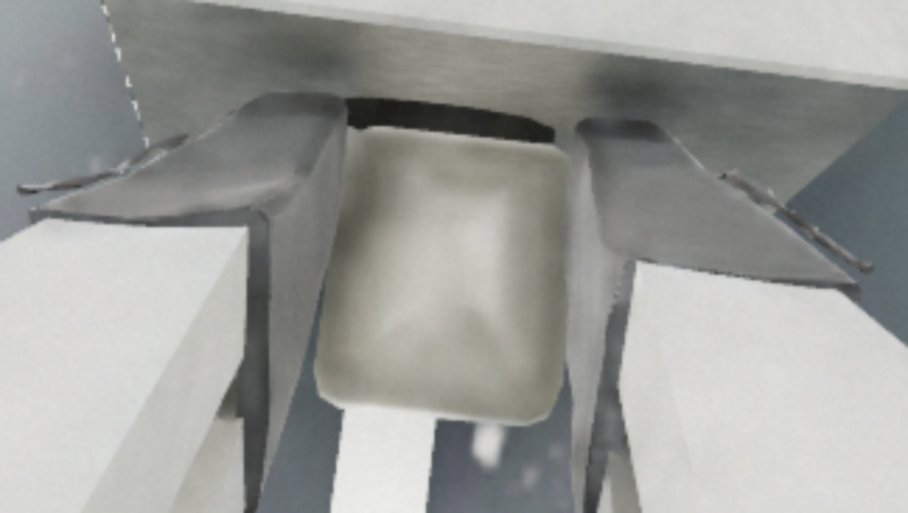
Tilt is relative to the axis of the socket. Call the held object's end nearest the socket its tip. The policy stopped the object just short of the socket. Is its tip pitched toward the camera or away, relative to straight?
Its tip is pitched away from the camera.

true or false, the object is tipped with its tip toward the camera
false

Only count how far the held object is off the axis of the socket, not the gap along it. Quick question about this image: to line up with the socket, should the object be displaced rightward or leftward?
It should be displaced leftward.

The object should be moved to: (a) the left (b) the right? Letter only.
a
